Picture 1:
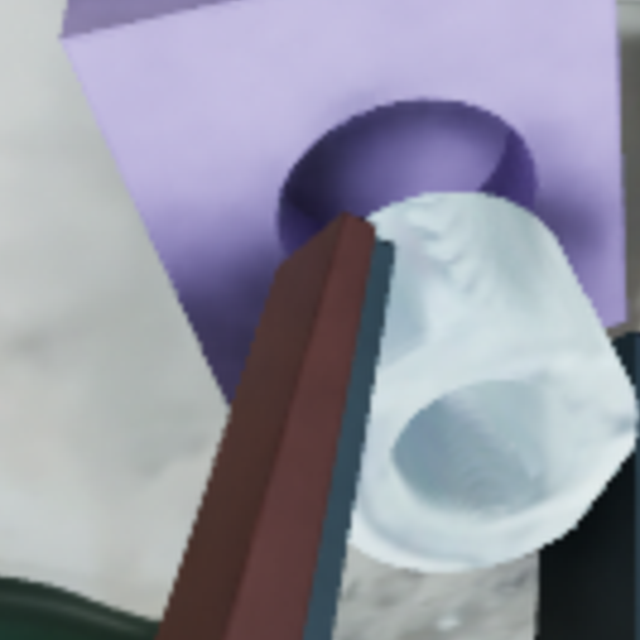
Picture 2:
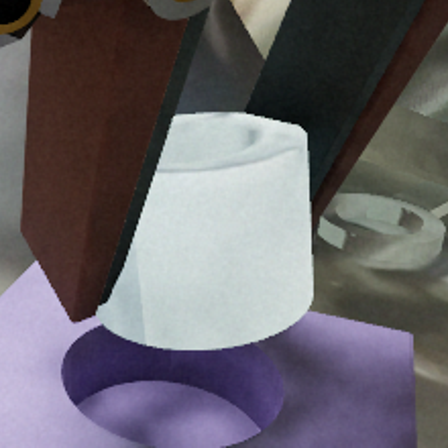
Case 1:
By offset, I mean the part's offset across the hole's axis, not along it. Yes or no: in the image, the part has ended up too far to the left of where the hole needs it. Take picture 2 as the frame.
No
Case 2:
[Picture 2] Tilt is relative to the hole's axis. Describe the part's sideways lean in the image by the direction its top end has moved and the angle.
Left, 10°
